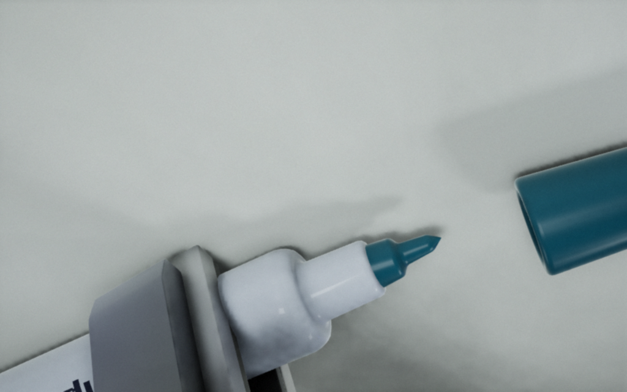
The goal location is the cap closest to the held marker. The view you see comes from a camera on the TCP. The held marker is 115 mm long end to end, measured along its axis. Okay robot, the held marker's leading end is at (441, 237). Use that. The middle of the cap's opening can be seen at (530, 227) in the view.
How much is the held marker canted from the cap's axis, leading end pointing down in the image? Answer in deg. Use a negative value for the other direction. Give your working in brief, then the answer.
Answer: Leading end at (441, 237)
50 mm back along its center line: (183, 348)
If it were straight, that would be at (175, 324)
The difference has a component of 25.3 px down in the image
At about 5.62 px/mm, that's 25.3 / 5.62 = 4.5 mm
Its tail end leans asin(4.5 / 50) = 5° that way, so its leading end points up in the image
=> -5
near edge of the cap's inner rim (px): (532, 227)
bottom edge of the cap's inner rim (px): (542, 263)
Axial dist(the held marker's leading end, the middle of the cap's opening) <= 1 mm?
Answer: no
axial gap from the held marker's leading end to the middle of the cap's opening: 13.6 mm
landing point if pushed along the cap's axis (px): (523, 211)
